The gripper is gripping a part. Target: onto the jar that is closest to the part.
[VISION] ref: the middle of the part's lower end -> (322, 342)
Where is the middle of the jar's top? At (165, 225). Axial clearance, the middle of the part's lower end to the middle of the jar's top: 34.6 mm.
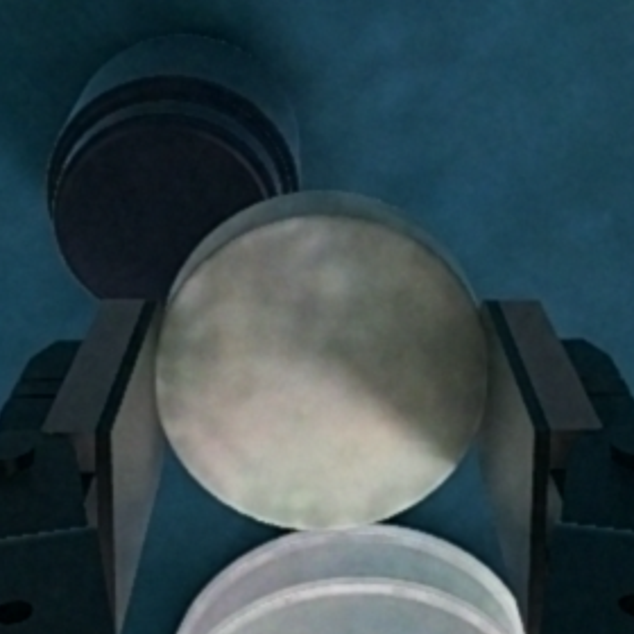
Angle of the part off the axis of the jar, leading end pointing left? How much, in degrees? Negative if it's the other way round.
-1
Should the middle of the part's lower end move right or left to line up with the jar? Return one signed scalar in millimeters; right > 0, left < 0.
-23
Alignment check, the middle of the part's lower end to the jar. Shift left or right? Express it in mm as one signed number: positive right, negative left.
-23
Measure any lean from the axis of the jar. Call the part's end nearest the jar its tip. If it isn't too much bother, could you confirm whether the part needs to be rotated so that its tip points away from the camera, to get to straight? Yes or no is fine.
No
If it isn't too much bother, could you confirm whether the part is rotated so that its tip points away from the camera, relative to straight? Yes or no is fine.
Yes
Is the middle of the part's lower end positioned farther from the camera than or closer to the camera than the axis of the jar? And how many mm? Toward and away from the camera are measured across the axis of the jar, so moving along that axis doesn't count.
Closer, 3 mm
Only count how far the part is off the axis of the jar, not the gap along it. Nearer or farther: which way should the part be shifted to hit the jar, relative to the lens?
Farther
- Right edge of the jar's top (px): (279, 236)
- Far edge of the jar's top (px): (156, 326)
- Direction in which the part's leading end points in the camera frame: [-0.03, -0.18, 0.98]
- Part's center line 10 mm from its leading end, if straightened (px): (323, 386)
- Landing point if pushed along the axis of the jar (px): (319, 222)
